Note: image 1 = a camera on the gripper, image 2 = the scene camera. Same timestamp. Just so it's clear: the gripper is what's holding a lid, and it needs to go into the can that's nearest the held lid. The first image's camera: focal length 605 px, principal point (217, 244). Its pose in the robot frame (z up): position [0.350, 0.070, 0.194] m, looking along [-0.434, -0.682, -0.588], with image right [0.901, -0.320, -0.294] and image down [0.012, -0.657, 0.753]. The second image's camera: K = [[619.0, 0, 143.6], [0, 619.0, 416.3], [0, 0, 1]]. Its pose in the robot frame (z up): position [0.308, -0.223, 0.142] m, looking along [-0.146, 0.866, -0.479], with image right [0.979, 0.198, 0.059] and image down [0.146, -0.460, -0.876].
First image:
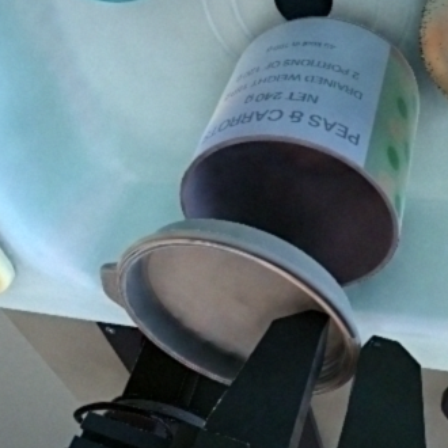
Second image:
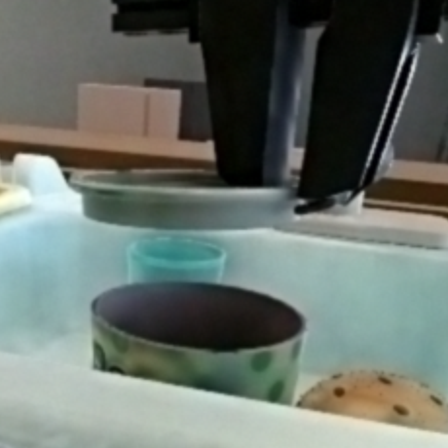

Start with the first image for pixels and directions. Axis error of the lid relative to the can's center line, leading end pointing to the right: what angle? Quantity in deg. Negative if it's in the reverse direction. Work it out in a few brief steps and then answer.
Leading end at (242, 298)
10 mm back along its center line: (229, 329)
If it were straight, that would be at (232, 330)
The difference has a component of 3.0 px to the left
At about 3.99 px/mm, that's 3.0 / 3.99 = 0.8 mm
Its tail end leans asin(0.8 / 10) = 5° that way, so its leading end points to the right
Answer: 5
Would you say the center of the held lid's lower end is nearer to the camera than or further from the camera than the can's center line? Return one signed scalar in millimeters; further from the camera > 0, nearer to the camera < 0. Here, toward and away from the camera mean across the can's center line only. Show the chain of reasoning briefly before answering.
The first image: leading end at (242, 298), can at (284, 222)
The second image: leading end at (190, 214), can at (198, 311)
Let g be the gap along the axis, d the offset away from the first image's camera, and s the offset to the right in the first image
s ≈ -4.4 mm
In the first image it looks 22.1 mm out along the axis: 0.77 g + 0.64 d + 0.01 s = 22.1
In the second image it looks 25.6 mm out along the axis: 0.95 g - 0.27 d - 0.17 s = 25.6
Solving: g = 26.8 mm, d = 2.3 mm
Answer: 2.3
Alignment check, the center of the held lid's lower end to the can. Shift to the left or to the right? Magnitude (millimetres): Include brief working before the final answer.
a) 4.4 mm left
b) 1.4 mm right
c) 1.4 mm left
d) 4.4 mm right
Leading end at (242, 298), can at (284, 222)
Gap along the axis ≈ 26.9 mm
Pushed straight in, it lands at (267, 223)
Its miss has a component of 15.6 px to the left
Scale that way ≈ 3.52 px/mm
Offset = 15.6 / 3.52 = 4.4 mm
Answer: d
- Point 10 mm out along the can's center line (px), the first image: (276, 249)
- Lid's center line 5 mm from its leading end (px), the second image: (190, 195)
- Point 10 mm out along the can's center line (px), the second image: (202, 277)
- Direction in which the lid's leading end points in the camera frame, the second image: [-0.01, 0.90, 0.43]
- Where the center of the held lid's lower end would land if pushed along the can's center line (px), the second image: (181, 309)
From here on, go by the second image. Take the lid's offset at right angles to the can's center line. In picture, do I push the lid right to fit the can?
Yes
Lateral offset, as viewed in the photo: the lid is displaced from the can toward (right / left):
Left
